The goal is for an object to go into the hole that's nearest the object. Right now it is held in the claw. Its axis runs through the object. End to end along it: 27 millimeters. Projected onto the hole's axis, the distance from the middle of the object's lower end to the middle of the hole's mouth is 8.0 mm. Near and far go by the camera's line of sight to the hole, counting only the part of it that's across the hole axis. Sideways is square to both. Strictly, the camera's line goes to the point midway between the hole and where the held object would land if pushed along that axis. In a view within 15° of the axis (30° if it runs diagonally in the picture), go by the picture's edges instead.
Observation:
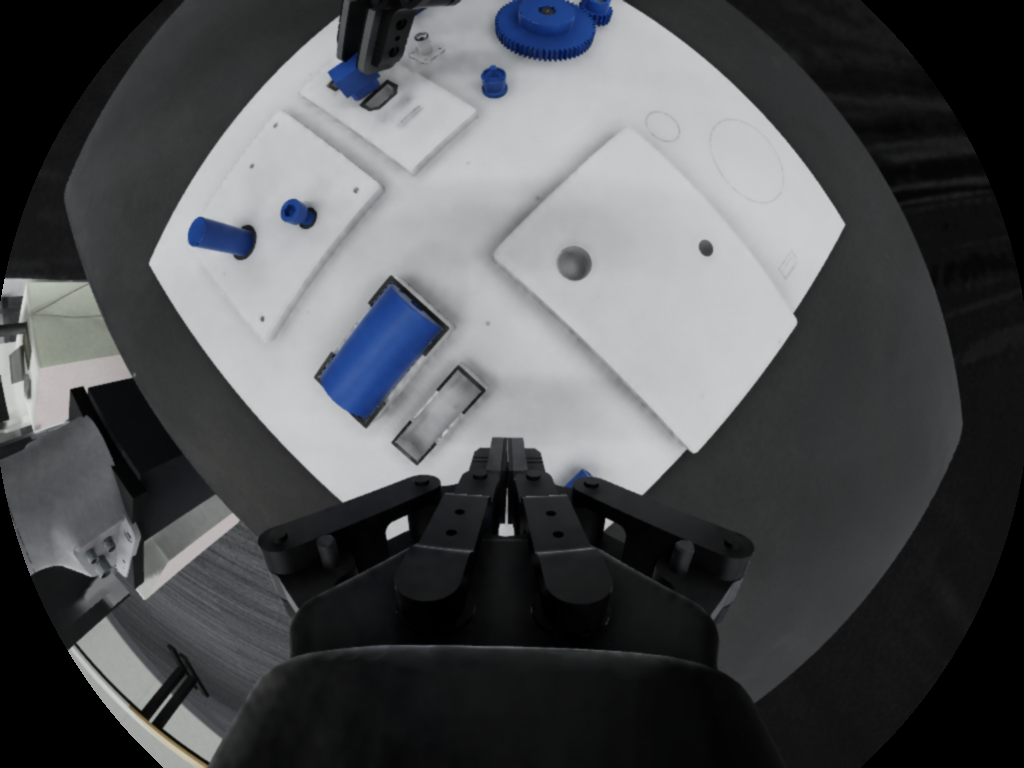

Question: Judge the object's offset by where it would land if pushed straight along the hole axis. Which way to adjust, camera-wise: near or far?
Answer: Near.
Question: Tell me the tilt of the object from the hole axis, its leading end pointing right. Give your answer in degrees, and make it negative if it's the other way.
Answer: 2
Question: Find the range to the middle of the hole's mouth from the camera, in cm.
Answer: 23.4 cm
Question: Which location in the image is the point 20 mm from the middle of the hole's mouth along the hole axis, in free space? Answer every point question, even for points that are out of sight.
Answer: [369, 77]
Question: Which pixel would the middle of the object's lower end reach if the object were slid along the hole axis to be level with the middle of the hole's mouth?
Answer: [370, 97]
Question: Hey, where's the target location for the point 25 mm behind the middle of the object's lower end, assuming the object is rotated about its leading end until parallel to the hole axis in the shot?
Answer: [350, 66]
